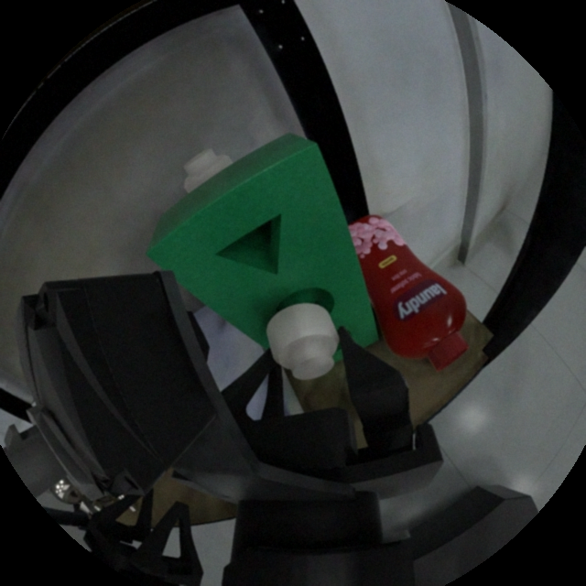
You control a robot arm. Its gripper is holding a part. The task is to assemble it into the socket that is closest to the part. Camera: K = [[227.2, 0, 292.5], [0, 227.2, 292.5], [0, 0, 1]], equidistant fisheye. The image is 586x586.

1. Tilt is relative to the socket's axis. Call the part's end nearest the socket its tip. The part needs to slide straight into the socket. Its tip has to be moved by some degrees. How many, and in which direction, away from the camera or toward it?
5.0 degrees, toward the camera.
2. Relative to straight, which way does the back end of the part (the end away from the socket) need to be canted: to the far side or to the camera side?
Far side
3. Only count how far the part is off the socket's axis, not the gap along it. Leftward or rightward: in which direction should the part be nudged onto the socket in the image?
Rightward
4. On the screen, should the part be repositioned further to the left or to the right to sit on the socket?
It should be repositioned further to the right.
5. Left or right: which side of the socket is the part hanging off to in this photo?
left
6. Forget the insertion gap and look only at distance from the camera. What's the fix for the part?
Move it away from the camera.
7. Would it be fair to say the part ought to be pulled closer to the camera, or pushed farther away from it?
pushed
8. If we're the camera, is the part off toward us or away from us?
toward us
